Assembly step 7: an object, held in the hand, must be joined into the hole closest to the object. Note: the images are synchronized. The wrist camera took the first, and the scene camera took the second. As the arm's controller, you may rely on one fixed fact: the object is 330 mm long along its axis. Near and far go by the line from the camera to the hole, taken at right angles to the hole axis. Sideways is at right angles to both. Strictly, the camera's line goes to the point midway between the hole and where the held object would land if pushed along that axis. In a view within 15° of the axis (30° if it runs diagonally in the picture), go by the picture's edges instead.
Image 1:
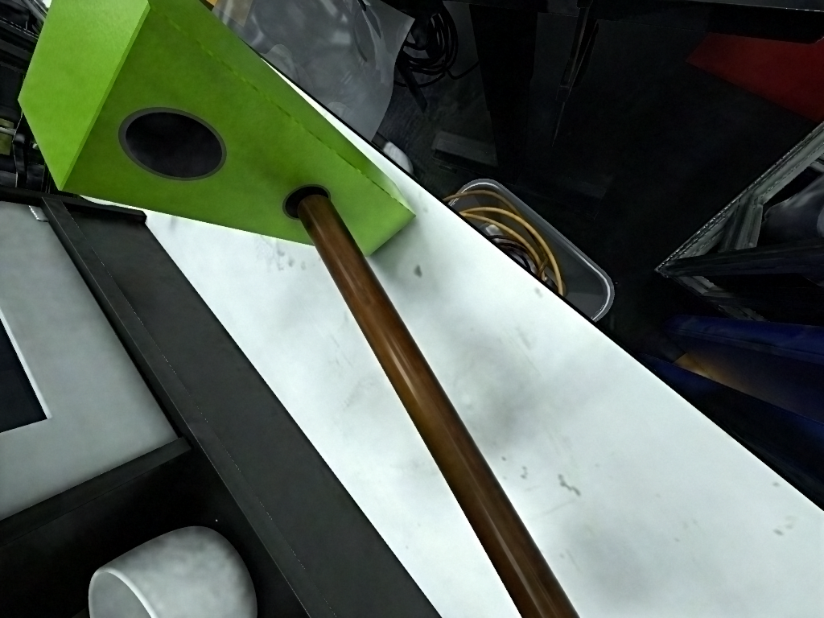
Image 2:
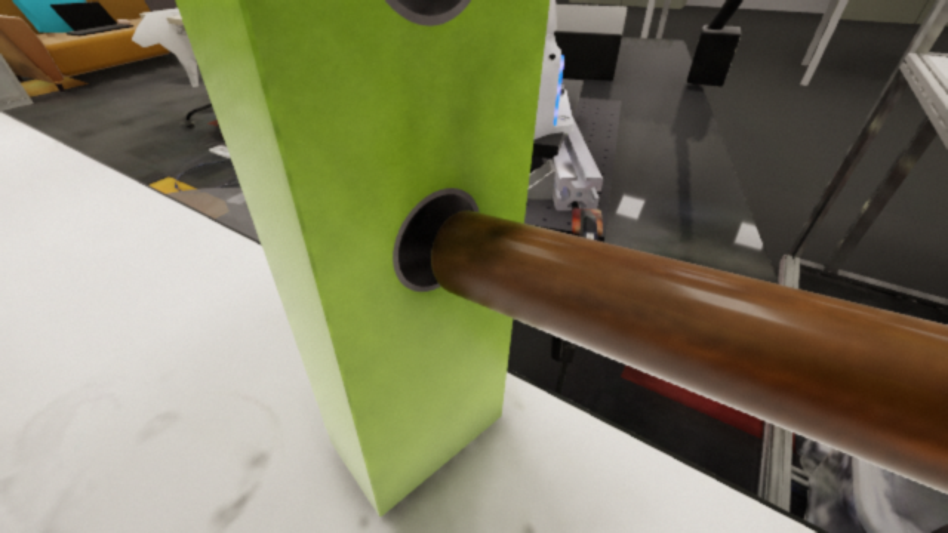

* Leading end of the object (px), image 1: (314, 207)
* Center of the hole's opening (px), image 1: (307, 203)
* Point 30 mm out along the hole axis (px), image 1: (339, 256)
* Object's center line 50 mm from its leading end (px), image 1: (362, 291)
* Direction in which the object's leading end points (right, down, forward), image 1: [-0.51, -0.79, 0.35]
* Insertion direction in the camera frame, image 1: [-0.53, -0.84, 0.13]
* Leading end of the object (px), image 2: (455, 250)
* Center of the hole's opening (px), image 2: (439, 242)
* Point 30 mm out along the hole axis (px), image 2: (556, 323)
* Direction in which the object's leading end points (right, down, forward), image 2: [-0.72, -0.25, 0.64]
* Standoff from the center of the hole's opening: 3 mm
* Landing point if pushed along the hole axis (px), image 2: (445, 243)
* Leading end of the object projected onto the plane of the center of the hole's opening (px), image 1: (310, 201)
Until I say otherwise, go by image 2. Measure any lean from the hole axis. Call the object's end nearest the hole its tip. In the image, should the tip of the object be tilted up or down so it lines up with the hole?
up
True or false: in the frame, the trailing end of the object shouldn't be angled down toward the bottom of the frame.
False
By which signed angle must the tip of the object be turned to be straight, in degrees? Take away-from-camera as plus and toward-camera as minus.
-6°
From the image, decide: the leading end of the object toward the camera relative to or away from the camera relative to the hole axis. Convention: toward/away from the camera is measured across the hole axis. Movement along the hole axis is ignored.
Away
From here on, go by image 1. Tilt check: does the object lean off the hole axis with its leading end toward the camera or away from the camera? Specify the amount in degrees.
Away, 13°
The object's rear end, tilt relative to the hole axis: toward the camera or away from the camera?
Toward
